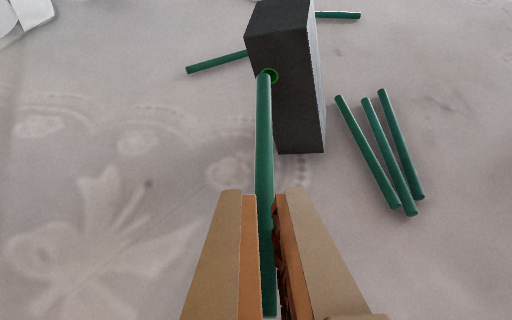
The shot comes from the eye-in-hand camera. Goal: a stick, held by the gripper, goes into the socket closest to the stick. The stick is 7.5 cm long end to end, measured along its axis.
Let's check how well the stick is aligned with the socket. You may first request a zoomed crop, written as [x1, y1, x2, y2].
[180, 0, 330, 150]
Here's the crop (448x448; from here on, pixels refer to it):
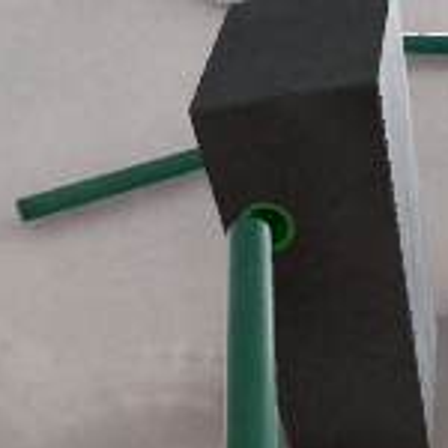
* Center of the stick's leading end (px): [249, 233]
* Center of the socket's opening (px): [266, 227]
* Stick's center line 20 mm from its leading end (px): [250, 355]
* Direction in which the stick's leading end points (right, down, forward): [0.01, -0.79, 0.62]
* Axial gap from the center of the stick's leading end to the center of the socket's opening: 13.3 mm
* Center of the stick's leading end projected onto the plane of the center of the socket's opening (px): [266, 169]
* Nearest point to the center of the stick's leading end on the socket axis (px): [250, 291]
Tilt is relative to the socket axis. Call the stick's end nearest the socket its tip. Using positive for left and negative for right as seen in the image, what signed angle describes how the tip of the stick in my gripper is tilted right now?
10°
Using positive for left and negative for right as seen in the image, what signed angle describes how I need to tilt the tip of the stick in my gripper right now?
-10°
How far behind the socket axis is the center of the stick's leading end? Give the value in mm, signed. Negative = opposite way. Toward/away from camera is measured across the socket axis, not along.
-8.3
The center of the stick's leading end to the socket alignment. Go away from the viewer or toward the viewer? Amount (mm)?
8.3 mm away
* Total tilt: 10°
